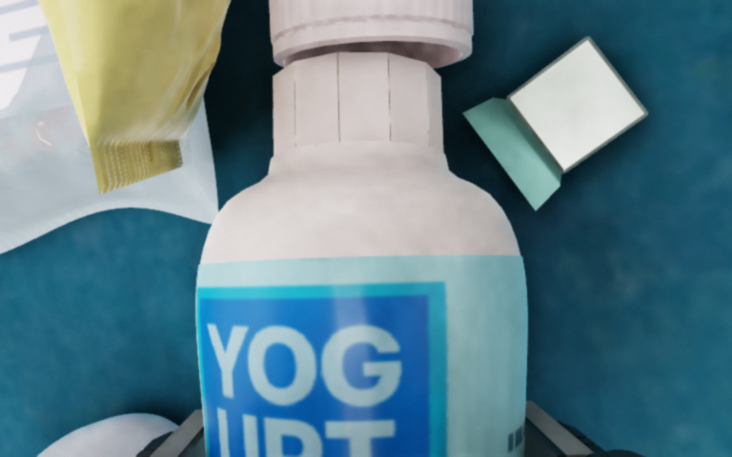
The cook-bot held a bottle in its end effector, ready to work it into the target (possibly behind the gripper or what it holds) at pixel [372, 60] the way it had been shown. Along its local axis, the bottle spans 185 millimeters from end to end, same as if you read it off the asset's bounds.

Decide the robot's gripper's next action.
Swing the bottle's back end 11 deg farther from the camera, pivoting on its leading end. Move the bottle 3.6 mm right and 2.5 mm closer to the camera. Then guide it straight in.
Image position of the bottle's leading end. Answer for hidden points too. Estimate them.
(356, 83)
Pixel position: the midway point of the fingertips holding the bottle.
(365, 450)
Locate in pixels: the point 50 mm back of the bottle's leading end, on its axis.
(362, 317)
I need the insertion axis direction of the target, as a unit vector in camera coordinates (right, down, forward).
[-0.04, -0.99, -0.11]
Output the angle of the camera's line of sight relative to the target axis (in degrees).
80 deg
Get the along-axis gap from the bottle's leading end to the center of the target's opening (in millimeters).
4.4 mm
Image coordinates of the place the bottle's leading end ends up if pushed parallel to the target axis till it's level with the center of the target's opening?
(355, 63)
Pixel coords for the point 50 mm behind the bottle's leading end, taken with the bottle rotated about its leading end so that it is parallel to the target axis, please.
(364, 310)
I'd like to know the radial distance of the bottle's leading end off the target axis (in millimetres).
4.4 mm
